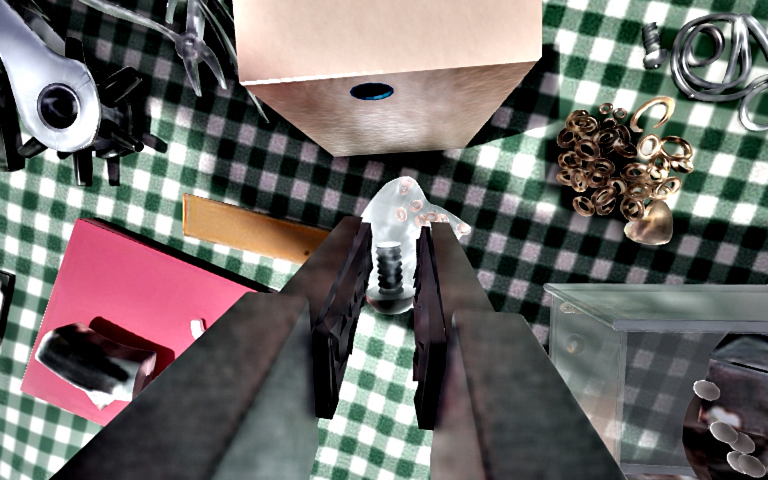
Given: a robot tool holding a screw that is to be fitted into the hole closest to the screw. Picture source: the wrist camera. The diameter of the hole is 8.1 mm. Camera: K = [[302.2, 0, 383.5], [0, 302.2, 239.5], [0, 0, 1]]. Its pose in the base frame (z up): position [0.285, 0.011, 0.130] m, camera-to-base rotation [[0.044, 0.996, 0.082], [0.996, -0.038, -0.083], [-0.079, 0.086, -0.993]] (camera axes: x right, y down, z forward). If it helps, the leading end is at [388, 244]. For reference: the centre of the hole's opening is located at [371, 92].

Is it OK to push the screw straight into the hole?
No. Swing the screw's back end 6° to the near side, pivoting on its leading end. Move the screw 2.0 mm left and 3.6 mm to the near side. Then push it straight in.
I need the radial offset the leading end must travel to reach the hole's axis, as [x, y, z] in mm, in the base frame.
[0.0, -1.7, 3.8]
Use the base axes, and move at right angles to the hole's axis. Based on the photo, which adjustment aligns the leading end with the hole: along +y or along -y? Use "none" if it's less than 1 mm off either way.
-y
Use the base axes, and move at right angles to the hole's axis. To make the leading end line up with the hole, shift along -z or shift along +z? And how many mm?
+z, 3.8 mm
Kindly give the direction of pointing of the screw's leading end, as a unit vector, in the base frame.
[-0.99, -0.02, 0.11]
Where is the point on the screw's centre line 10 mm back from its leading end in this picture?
[390, 285]
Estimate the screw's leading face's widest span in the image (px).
26 px
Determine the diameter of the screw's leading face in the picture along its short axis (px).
6 px
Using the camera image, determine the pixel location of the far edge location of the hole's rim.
[372, 99]
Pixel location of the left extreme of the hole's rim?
[352, 92]
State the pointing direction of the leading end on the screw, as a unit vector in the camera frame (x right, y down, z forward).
[-0.07, -0.98, -0.19]
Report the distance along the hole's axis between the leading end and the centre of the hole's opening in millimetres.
32.5 mm
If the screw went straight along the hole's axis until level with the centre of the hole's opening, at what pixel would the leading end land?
[381, 98]
